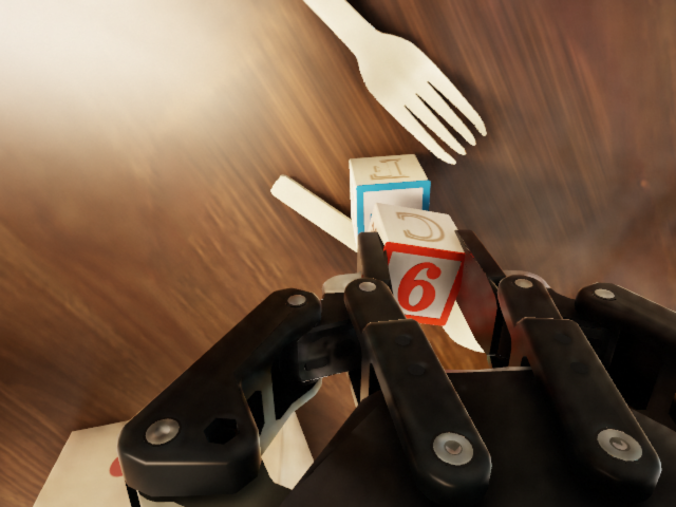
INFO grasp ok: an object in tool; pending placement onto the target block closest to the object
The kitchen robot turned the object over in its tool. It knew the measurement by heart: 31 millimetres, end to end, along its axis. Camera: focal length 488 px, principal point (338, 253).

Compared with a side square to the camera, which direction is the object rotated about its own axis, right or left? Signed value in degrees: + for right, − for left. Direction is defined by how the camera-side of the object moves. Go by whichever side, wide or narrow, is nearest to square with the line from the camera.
29
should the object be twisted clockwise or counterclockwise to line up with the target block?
counterclockwise
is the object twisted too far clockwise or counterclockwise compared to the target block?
clockwise
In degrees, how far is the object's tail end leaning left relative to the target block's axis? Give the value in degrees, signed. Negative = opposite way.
1
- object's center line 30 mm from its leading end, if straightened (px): (416, 285)
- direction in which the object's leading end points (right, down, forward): [-0.03, -0.50, 0.86]
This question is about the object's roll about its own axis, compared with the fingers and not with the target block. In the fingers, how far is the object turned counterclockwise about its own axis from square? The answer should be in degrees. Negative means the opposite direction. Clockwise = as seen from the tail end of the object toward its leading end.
-11
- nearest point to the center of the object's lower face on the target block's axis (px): (396, 228)
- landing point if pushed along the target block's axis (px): (398, 229)
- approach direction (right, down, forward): [-0.04, -0.50, 0.87]
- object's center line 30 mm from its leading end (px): (415, 286)
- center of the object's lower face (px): (402, 242)
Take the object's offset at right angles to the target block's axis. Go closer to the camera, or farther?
Closer.
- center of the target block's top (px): (392, 216)
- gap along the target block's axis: 10.5 mm
